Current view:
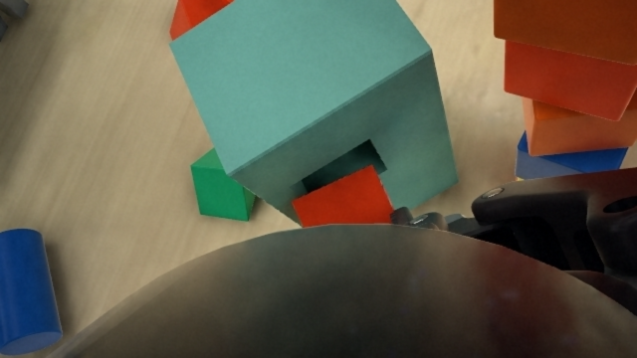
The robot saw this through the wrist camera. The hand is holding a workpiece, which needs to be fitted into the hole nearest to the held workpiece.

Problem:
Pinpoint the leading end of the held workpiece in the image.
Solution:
(341, 195)

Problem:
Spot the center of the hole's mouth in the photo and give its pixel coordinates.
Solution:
(341, 177)

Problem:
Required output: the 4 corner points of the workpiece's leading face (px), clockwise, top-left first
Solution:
(290, 200), (372, 163), (386, 191), (315, 223)

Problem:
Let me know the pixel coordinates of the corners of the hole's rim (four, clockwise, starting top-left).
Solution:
(288, 187), (369, 138), (387, 169), (317, 211)

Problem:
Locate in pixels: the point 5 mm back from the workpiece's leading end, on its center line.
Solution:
(346, 208)

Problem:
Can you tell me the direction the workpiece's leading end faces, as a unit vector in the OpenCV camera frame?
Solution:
[-0.33, -0.85, 0.41]

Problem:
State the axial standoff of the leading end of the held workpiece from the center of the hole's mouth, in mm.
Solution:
4 mm

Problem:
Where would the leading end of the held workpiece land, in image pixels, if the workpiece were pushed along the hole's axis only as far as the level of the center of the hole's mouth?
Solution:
(336, 186)

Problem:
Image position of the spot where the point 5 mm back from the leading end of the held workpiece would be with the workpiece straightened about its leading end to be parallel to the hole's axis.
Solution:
(347, 207)

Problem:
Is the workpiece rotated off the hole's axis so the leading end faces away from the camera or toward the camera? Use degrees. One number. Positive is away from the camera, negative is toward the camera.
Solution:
0

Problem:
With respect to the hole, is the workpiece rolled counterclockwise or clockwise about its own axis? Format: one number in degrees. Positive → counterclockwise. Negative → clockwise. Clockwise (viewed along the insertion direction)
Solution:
-2

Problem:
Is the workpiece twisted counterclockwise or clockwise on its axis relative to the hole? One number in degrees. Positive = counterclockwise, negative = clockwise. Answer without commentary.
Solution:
-2

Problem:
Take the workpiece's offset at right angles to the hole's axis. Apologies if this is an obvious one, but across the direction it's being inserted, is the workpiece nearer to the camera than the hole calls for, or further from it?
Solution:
further

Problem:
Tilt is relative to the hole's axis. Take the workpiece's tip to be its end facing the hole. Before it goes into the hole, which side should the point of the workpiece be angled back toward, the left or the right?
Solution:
It should be angled back toward the left.

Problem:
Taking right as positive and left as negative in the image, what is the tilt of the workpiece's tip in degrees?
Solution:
6°

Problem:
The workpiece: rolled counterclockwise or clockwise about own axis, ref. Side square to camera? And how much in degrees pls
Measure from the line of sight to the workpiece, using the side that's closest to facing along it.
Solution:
Counterclockwise, 6°
